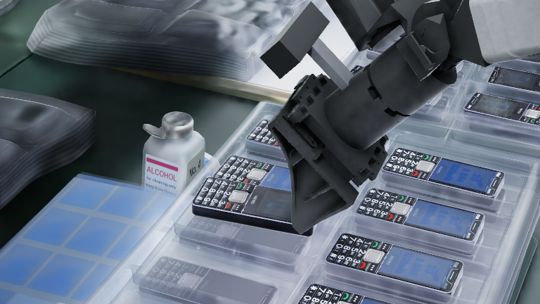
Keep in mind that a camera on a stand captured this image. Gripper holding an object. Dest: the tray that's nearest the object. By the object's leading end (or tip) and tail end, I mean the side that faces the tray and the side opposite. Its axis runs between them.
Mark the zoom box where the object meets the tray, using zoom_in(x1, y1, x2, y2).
zoom_in(130, 14, 420, 304)
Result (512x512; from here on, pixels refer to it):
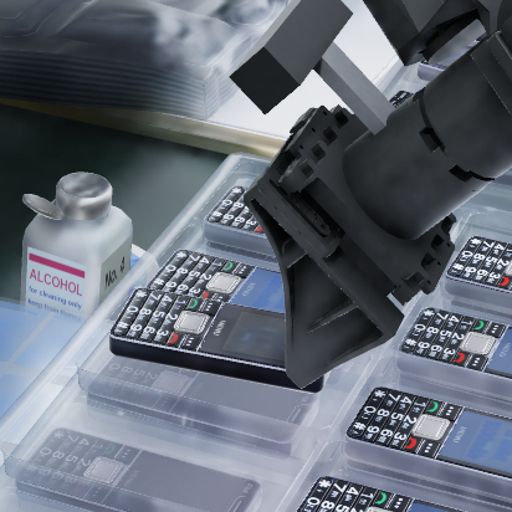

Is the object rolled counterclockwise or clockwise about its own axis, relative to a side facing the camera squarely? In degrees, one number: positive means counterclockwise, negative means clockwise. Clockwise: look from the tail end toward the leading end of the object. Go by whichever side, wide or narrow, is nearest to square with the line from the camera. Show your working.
Across its leading end, its midline runs from [123, 332] to [330, 371]
Square to the camera, that would run from [117, 347] to [333, 355]
So it's rolled about 15° clockwise
Final answer: -15

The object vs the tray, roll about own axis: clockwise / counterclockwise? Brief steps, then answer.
Across its leading end, its midline runs from [123, 332] to [330, 371]
Matched to the tray, that would run from [127, 326] to [327, 377]
So it's rolled about 6° counterclockwise
Final answer: Counterclockwise
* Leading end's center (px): [225, 351]
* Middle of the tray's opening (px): [224, 357]
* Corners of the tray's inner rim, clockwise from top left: [133, 289], [376, 348], [324, 431], [68, 365]
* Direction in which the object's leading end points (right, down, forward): [-0.04, 0.85, 0.52]
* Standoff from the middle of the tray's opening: 3.4 mm
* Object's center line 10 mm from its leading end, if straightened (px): [226, 336]
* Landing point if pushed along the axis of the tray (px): [225, 357]
